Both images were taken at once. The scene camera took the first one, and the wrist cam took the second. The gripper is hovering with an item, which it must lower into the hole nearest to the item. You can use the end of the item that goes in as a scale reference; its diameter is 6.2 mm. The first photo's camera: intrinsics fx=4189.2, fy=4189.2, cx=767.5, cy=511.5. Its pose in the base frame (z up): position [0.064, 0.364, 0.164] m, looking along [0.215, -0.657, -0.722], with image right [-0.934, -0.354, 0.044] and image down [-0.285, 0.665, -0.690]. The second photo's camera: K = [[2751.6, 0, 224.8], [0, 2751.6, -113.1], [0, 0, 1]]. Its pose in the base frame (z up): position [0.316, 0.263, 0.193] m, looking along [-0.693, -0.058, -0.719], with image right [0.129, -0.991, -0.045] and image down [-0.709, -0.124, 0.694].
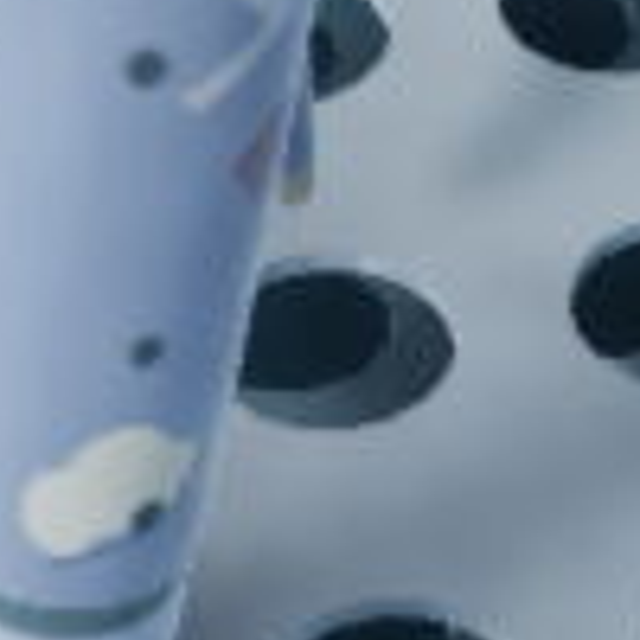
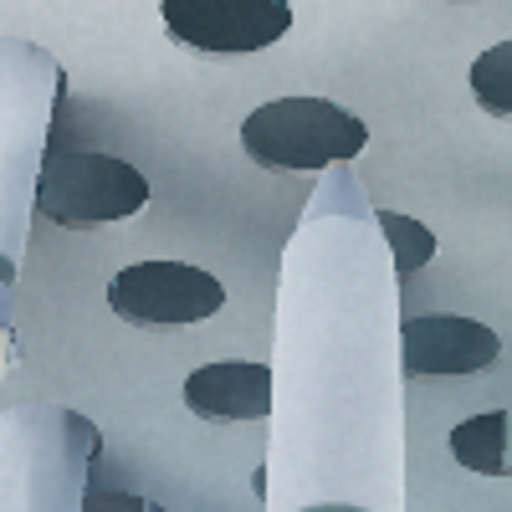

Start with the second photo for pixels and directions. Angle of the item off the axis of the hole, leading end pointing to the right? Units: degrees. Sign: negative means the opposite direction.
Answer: 0.0

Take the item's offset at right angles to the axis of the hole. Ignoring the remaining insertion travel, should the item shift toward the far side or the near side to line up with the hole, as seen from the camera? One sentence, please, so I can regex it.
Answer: It should shift toward the far side.

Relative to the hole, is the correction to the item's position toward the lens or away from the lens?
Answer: Away from the lens

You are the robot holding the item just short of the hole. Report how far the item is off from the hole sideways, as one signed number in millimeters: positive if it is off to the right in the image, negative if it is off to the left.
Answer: +3.2 mm

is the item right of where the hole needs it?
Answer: yes

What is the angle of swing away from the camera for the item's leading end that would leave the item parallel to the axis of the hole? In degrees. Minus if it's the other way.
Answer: -15.5
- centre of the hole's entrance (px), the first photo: (330, 341)
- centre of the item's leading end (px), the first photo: (292, 192)
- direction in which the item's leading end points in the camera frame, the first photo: [0.22, 0.72, 0.66]
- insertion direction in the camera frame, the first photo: [-0.04, 0.69, 0.72]
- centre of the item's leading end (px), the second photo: (339, 169)
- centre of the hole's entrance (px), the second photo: (304, 137)
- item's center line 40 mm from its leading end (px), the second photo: (334, 467)
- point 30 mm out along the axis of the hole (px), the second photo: (295, 411)
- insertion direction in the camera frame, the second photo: [0.05, -0.69, 0.72]
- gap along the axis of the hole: 5.8 mm
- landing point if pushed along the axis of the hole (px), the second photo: (340, 119)
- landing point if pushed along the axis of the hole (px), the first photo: (296, 284)

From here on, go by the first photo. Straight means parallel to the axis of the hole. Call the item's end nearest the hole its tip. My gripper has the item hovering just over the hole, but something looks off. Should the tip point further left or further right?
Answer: Further left.

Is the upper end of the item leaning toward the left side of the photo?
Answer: Yes
